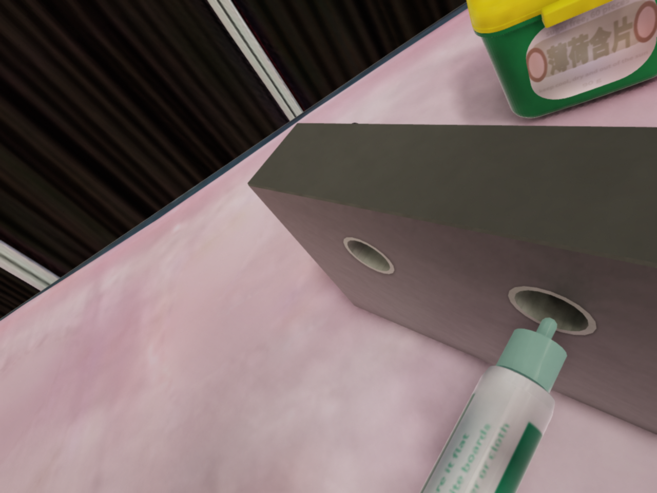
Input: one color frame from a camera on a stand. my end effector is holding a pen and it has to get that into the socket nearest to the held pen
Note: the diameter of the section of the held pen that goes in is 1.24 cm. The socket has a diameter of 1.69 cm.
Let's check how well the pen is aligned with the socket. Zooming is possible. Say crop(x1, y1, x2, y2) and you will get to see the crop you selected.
crop(437, 250, 657, 470)
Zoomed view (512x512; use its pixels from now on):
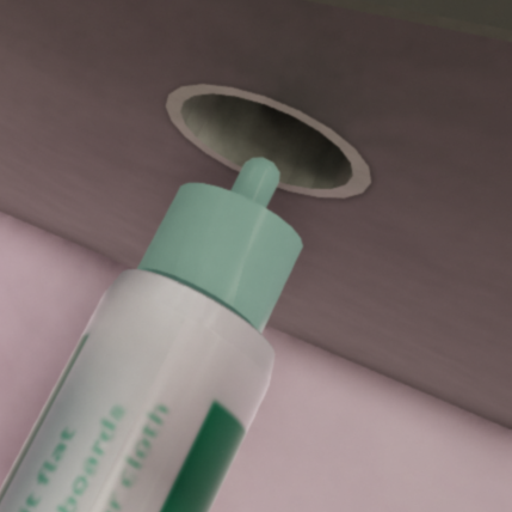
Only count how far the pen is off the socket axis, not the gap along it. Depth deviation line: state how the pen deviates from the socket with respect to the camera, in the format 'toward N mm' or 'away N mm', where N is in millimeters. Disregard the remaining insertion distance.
away 2.8 mm
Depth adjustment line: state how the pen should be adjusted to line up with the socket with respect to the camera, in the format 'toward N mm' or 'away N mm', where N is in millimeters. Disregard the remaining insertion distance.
toward 2.8 mm
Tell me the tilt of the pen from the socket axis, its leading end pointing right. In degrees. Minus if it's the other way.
+1
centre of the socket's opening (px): (262, 142)
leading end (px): (267, 160)
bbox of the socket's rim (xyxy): [180, 94, 352, 188]
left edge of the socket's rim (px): (180, 106)
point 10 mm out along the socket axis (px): (224, 223)
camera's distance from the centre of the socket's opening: 11.8 cm
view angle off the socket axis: 66 degrees
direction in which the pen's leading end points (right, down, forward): [0.57, -0.77, 0.29]
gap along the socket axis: 0.4 mm
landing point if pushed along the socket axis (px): (269, 157)
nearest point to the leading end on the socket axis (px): (260, 145)
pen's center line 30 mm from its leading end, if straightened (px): (147, 415)
